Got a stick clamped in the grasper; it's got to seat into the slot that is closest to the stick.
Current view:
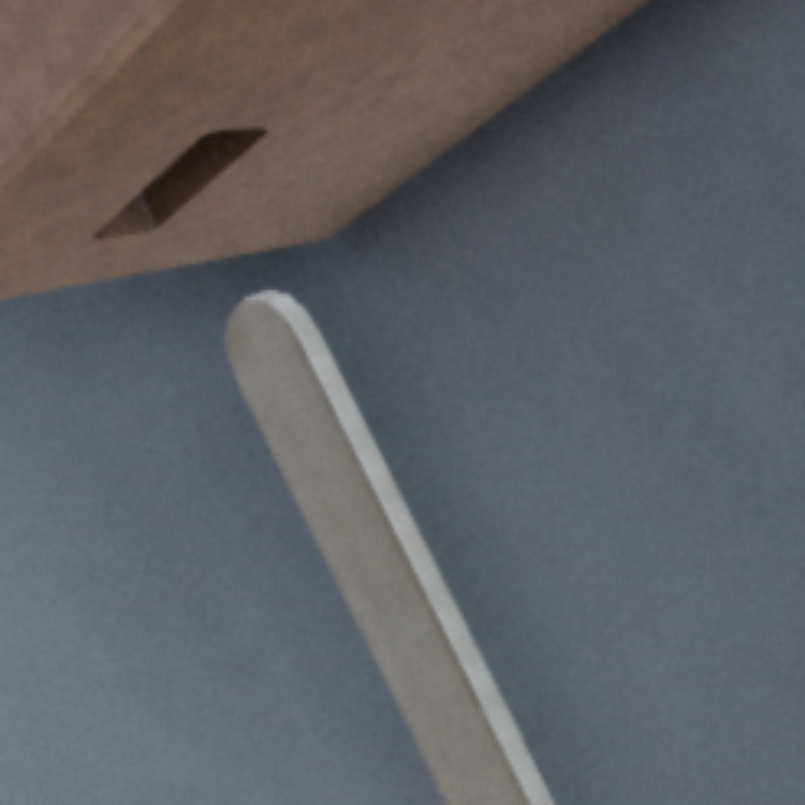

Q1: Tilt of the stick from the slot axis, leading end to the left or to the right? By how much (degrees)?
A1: right, 1°

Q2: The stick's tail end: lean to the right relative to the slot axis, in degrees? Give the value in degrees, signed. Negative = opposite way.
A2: -1

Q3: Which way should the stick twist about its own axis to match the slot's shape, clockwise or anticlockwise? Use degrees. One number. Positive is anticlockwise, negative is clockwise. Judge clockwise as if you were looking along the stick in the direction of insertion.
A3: -17

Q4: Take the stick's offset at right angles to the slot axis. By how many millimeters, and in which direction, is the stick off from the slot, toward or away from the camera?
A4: 3.6 mm toward the camera

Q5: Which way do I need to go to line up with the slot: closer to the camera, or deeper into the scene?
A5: Deeper into the scene.

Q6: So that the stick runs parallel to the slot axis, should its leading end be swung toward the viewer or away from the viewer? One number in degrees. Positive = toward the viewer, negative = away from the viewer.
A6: -1
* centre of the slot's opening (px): [178, 185]
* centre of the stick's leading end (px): [247, 299]
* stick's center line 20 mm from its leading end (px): [444, 696]
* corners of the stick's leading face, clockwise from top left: [211, 326], [262, 279], [285, 271], [233, 318]
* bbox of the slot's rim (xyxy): [87, 127, 273, 241]
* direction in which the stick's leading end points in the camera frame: [-0.45, -0.89, 0.02]
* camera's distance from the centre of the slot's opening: 6.0 cm
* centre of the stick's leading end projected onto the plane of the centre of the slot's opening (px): [175, 159]
